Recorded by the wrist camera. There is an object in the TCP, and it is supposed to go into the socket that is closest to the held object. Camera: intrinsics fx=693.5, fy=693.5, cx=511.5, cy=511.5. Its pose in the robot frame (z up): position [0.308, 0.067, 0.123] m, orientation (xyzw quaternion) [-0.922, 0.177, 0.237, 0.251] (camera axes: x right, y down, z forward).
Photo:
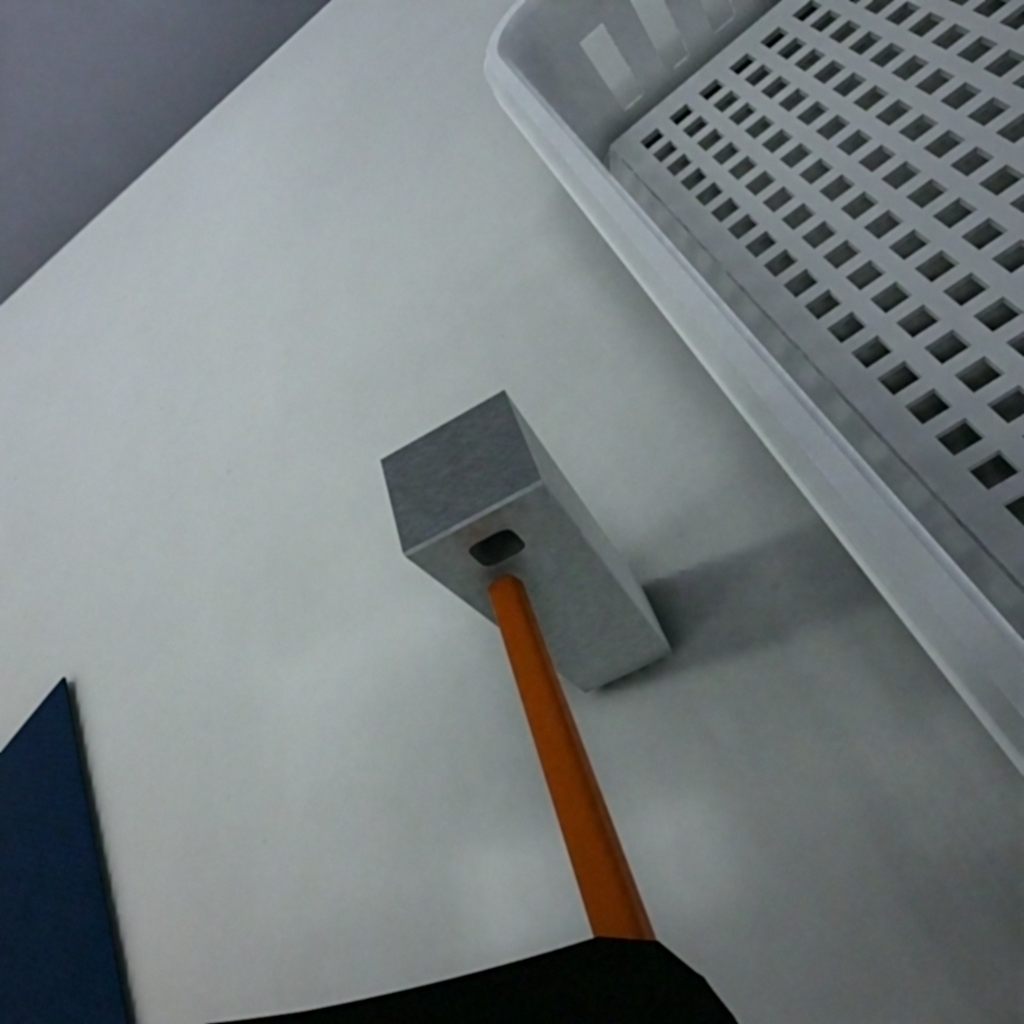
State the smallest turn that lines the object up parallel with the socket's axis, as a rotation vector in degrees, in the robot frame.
[1, 0, 0]

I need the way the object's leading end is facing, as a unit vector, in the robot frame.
[-0.10, 0.99, -0.01]
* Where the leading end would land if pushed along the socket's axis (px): [501, 574]
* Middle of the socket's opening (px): [497, 548]
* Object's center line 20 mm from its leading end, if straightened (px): [554, 732]
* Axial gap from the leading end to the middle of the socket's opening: 1.2 mm

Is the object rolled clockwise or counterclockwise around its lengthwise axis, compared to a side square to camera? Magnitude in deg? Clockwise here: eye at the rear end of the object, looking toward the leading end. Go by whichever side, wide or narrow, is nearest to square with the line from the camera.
23° counterclockwise
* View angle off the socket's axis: 57°
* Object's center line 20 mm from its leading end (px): [554, 731]

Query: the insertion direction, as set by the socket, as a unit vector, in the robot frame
[-0.09, 1.00, 0.00]
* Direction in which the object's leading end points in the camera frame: [-0.29, -0.76, 0.59]
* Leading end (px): [504, 582]

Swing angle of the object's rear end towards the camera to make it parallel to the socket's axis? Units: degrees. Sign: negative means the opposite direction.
-1

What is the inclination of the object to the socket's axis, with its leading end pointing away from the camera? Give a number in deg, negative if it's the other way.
1

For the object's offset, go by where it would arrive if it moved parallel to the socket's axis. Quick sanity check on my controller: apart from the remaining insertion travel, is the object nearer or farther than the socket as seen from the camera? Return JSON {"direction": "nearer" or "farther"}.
{"direction": "farther"}

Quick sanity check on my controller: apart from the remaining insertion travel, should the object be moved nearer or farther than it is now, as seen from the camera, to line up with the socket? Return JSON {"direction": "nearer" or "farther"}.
{"direction": "nearer"}

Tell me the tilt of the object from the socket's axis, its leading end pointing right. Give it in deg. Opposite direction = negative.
0
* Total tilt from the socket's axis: 1°
